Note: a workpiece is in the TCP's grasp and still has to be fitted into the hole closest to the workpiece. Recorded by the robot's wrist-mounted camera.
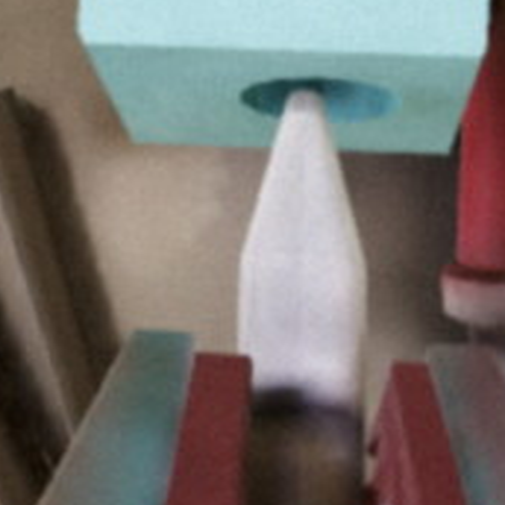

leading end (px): (305, 92)
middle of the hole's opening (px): (320, 101)
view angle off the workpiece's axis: 68.8°
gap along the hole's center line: 0.4 mm
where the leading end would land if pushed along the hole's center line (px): (306, 85)
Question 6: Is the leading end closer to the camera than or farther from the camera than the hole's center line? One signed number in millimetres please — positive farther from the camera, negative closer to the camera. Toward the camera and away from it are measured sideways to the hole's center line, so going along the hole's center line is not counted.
-3.0
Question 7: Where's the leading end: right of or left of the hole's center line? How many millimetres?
left, 0.9 mm
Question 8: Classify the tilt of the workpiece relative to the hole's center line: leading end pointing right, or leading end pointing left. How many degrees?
left, 1.3°
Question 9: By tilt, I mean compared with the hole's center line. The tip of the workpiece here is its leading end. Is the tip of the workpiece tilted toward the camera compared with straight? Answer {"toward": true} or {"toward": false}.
{"toward": false}
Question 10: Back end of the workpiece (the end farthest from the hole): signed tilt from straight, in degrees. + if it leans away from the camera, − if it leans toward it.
-4.8°
